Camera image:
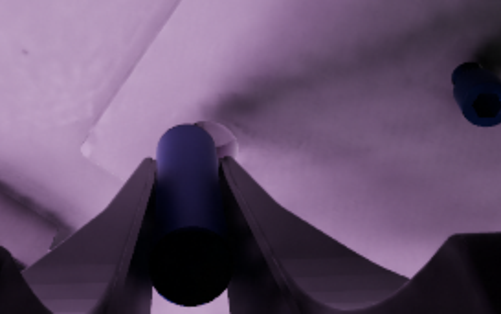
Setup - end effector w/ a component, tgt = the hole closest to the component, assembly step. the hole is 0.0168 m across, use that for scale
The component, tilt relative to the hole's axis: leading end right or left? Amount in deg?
7 degrees left

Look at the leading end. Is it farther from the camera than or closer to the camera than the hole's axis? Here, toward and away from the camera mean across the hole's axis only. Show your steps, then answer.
Leading end at [186, 151], hole at [207, 147]
Gap along the axis ≈ 15.2 mm
Pushed straight in, it lands at [192, 120]
Its miss has a component of 23.5 px closer to the camera
Scale that way ≈ 3.1 px/mm
Offset = 23.5 / 3.1 = 7.6 mm
So: closer

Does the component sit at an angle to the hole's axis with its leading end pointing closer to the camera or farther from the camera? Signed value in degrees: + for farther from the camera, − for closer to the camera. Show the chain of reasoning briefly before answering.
If it were straight, the component would be seen about 34° from end-on
It's seen about 24° from end-on
Its tail end leans 34 - 24 = 10° closer to the camera, so its leading end points farther from the camera
So: 10

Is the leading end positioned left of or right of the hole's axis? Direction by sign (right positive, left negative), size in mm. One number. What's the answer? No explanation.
-5.6

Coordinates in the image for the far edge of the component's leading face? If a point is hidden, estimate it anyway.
[181, 180]

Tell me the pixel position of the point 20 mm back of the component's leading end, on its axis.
[187, 189]

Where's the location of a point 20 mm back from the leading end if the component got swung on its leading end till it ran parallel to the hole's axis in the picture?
[175, 202]
